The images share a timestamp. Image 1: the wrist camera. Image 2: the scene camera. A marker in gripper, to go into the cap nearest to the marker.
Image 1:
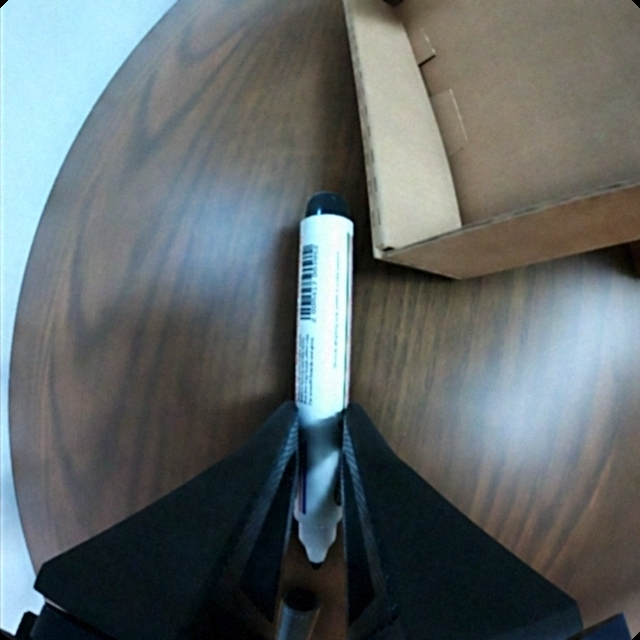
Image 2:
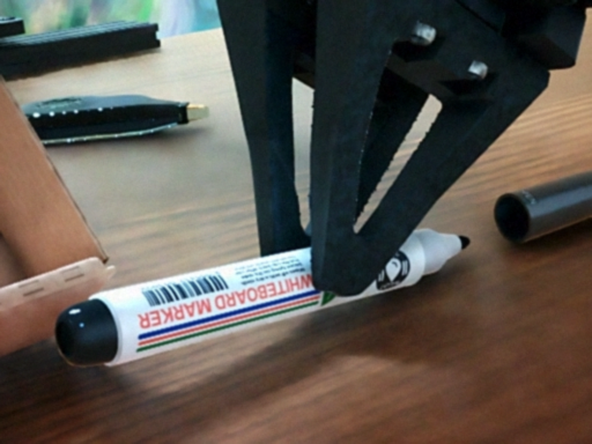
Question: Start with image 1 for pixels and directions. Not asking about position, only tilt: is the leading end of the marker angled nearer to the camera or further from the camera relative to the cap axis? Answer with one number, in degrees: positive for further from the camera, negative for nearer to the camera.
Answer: 7
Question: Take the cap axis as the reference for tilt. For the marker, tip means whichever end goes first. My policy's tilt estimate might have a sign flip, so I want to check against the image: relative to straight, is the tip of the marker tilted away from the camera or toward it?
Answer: The tip is tilted away from the camera.
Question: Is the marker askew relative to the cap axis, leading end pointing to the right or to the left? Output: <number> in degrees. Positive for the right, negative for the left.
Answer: 8
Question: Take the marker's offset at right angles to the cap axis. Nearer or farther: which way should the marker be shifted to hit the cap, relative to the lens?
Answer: Nearer
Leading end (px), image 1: (316, 569)
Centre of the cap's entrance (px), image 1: (301, 599)
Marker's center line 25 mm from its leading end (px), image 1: (317, 520)
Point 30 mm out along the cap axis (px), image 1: (315, 544)
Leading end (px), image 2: (468, 240)
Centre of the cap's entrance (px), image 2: (512, 218)
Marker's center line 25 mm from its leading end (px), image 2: (409, 255)
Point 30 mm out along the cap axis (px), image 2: (435, 243)
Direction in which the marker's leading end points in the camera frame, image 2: [0.75, -0.15, 0.64]
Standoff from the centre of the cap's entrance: 15.6 mm
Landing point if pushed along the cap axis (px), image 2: (507, 227)
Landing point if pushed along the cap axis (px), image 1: (309, 595)
